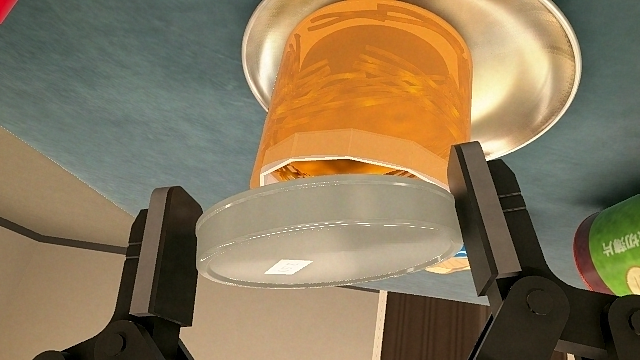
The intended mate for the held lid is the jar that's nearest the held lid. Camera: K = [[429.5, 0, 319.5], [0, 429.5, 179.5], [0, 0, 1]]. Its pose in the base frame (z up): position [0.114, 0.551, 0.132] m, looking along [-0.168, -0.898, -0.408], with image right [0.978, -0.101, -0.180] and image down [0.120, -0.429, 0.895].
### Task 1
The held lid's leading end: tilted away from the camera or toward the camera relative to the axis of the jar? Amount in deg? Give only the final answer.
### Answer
toward, 1°
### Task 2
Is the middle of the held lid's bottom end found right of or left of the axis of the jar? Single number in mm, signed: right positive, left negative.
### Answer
-8.8
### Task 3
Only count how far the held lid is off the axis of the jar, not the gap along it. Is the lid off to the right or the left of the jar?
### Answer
It's off to the left.
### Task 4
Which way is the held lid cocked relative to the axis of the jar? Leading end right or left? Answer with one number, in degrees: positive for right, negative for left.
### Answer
-15
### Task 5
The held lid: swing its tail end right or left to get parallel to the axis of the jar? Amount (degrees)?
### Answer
left, 15°
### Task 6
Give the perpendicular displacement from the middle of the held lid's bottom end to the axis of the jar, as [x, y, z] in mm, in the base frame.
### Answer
[6.7, -18.6, 0.0]
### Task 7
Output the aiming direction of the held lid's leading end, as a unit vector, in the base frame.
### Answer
[-0.26, 0.04, -0.96]
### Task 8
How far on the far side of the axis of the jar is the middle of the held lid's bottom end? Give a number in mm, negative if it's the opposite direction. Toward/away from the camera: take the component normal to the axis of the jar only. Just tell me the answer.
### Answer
-17.7
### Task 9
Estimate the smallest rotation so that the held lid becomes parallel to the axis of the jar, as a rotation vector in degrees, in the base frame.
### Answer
[-2, -15, 0]
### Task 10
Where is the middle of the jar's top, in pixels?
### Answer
[355, 205]
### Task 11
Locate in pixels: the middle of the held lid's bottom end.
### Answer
[327, 226]
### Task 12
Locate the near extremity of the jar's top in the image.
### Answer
[366, 160]
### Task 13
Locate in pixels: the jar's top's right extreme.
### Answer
[455, 222]
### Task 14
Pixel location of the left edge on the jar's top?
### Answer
[258, 188]
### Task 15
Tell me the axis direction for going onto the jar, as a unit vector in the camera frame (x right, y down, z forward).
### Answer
[0.18, -0.90, 0.41]
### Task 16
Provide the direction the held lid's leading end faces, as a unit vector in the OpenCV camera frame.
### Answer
[-0.08, -0.91, 0.40]
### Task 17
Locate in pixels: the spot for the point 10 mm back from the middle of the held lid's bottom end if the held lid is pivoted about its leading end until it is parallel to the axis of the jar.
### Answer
[321, 255]
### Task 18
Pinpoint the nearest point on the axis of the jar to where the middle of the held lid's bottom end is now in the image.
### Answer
[349, 245]
